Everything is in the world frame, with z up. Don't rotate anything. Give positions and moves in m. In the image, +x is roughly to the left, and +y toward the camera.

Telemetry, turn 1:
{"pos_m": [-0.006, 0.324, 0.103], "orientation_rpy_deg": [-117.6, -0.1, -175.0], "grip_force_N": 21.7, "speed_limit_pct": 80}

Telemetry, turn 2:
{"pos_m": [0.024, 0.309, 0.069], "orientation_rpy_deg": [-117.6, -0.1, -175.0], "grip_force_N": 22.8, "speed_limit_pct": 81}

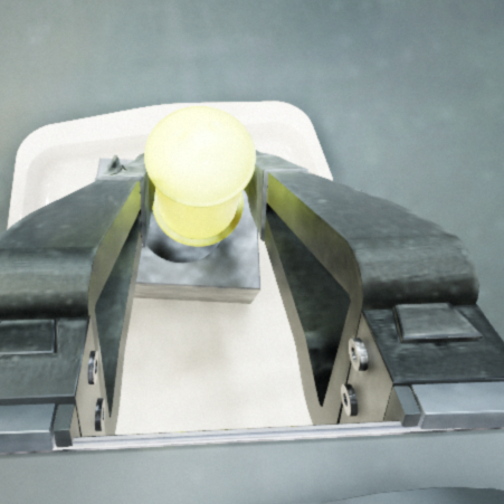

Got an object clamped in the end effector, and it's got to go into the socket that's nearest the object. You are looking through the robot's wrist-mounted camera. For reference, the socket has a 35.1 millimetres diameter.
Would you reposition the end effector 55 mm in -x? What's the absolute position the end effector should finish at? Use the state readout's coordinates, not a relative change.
[-0.031, 0.309, 0.069]

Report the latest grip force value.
22.8 N
